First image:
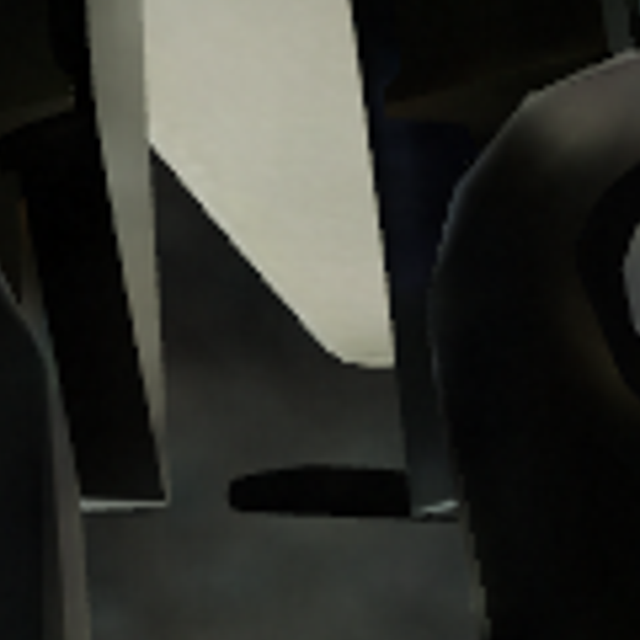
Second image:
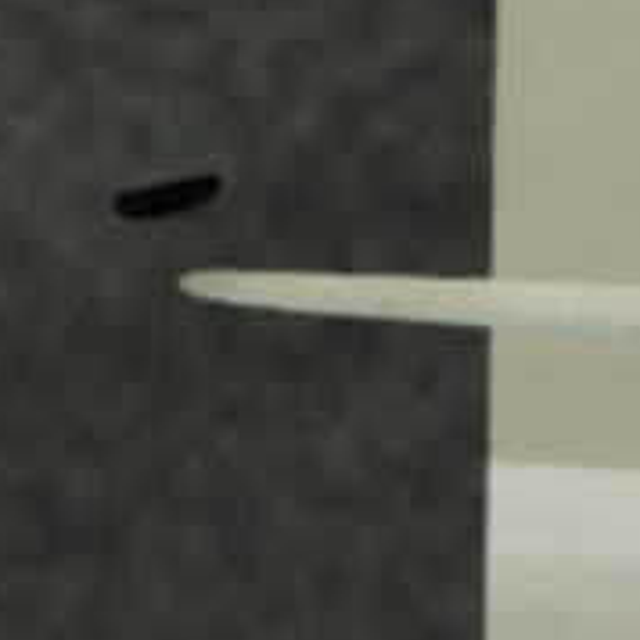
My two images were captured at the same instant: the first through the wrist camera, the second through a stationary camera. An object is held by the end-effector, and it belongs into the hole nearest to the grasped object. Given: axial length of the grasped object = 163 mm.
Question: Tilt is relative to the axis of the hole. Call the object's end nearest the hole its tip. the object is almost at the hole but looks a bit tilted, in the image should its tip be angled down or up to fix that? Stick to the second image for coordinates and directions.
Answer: its tip should be angled up.

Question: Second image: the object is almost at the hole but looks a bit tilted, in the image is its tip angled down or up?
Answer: its tip is angled down.

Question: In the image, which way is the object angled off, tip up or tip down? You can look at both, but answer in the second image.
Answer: Tip down

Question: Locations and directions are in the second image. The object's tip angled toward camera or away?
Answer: toward

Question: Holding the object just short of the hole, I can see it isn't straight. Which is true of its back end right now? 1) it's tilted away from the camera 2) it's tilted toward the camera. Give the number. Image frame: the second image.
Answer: 1

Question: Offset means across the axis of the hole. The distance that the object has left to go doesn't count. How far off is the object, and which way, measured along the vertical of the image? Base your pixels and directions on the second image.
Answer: 5.4 mm toward the bottom
